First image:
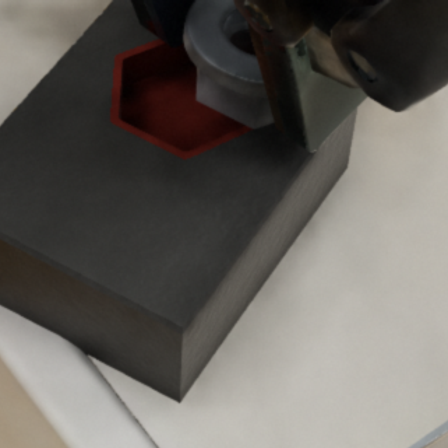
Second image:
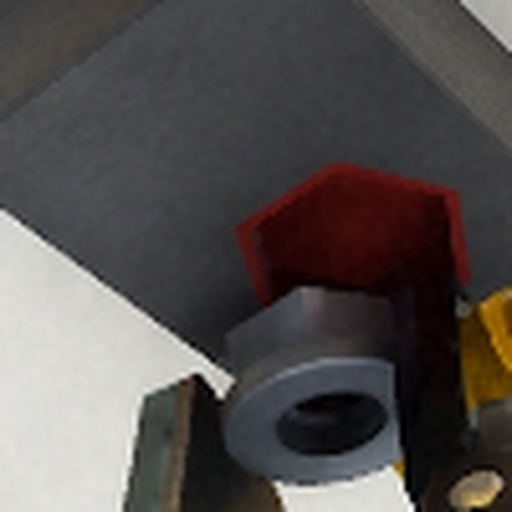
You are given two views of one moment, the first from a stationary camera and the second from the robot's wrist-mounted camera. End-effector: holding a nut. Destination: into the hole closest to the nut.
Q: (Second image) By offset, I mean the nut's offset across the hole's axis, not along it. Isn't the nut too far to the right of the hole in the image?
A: No

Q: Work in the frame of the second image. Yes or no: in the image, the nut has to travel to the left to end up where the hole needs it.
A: No

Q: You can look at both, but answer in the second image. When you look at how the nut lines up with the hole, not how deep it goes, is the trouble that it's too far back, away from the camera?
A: Yes

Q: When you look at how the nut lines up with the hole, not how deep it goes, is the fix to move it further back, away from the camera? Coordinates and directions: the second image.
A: No

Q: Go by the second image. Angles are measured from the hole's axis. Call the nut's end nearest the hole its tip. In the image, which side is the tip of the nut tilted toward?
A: Left

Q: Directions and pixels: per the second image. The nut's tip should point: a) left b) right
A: b

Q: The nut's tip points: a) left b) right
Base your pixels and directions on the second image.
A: a

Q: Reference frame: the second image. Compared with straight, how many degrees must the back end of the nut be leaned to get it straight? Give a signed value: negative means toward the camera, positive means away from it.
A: -5°

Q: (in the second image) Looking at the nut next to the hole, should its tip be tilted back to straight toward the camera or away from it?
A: Its tip should be tilted back away from the camera.
